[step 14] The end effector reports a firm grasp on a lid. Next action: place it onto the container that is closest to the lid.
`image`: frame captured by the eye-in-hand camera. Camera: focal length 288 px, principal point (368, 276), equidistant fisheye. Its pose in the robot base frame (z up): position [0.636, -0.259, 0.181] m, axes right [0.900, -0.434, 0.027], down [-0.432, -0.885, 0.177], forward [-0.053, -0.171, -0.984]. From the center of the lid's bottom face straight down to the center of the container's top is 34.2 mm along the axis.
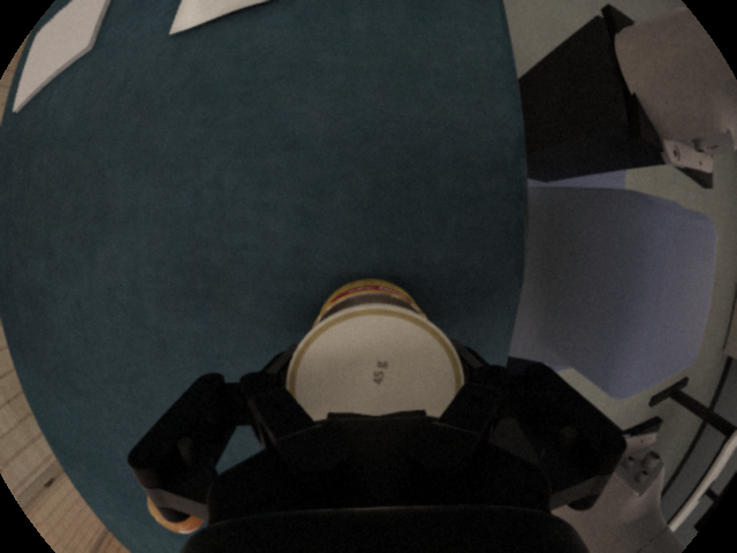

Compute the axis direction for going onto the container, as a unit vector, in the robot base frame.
[0.00, 0.00, -1.00]
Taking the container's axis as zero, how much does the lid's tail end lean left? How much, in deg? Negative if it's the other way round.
1
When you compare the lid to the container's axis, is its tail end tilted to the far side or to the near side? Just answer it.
near side
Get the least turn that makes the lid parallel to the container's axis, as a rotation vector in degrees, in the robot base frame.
[11, -3, 0]
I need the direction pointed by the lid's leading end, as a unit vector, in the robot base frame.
[-0.06, -0.19, -0.98]
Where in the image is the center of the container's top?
(372, 354)
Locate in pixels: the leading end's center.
(375, 388)
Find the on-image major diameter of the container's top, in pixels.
130 px
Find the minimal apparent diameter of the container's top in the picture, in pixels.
115 px
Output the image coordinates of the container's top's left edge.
(307, 359)
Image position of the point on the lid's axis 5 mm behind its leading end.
(375, 392)
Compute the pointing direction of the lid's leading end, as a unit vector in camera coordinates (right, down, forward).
[0.00, 0.02, 1.00]
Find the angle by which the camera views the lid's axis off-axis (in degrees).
21°
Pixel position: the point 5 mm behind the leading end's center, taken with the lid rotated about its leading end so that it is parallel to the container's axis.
(375, 394)
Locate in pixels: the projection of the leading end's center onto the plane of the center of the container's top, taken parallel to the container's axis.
(372, 355)
